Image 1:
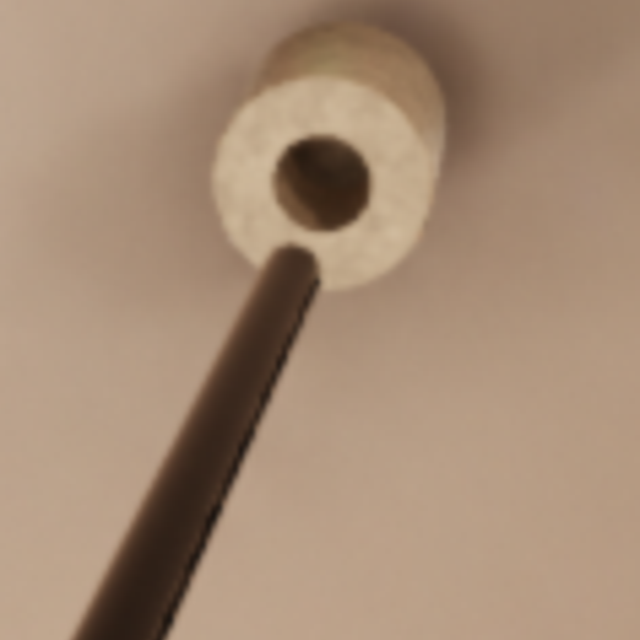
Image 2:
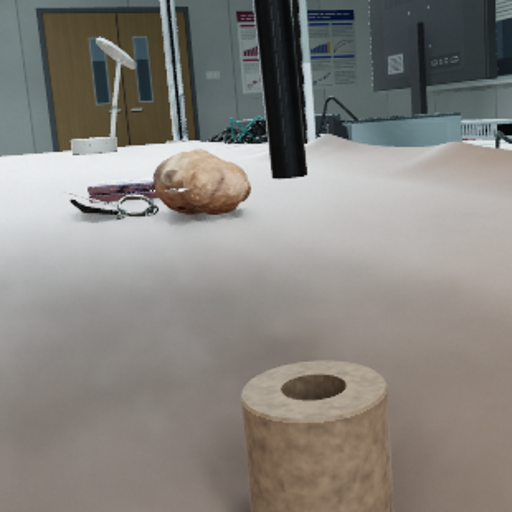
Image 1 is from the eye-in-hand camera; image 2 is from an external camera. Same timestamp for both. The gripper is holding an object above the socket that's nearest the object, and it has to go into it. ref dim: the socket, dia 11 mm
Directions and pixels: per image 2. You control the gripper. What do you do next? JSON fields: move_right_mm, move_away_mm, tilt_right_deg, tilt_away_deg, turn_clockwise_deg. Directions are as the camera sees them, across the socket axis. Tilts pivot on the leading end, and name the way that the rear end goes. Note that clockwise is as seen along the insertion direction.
{"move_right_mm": 1.4, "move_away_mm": -0.9, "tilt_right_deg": 2, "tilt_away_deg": 1, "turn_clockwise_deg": 0}
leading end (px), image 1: [292, 273]
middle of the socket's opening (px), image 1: [321, 183]
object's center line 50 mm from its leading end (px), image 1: [204, 459]
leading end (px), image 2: [289, 176]
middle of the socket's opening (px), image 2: [313, 386]
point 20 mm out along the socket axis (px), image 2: [305, 270]
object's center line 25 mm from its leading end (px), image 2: [273, 16]
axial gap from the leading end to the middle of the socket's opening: 35.5 mm
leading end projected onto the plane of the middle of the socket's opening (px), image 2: [305, 385]
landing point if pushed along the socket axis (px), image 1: [327, 170]
